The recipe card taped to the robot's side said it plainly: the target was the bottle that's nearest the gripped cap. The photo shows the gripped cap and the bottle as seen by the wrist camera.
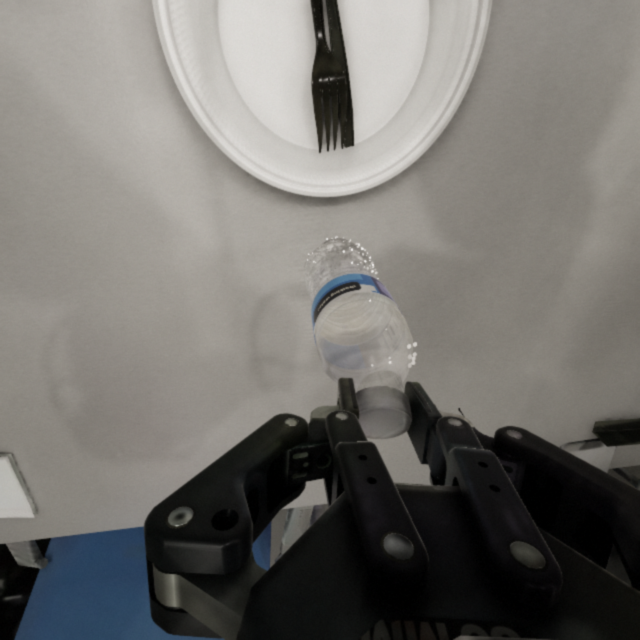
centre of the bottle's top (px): [384, 400]
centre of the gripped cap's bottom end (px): [378, 402]
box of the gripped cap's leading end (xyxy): [348, 384, 409, 418]
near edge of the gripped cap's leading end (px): [370, 385]
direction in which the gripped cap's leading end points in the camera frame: [0.04, -0.68, 0.73]
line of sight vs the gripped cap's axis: 57°
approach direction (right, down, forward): [-0.09, -0.50, 0.86]
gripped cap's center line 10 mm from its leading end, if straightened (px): [383, 417]
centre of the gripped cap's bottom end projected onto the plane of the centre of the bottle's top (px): [375, 395]
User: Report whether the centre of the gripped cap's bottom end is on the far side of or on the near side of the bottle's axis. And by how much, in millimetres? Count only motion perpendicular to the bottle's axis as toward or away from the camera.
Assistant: 5.3 mm to the near side
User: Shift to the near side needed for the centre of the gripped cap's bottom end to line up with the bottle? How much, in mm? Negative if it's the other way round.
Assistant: -5.3
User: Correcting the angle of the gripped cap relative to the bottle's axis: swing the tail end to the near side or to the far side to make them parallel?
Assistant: near side
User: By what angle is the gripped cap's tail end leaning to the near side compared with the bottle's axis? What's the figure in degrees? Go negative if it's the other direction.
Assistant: -10
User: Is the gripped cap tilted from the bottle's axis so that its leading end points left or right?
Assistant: right
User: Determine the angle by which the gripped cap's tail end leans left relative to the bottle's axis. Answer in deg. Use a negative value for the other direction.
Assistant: 11
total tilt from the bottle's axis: 15°
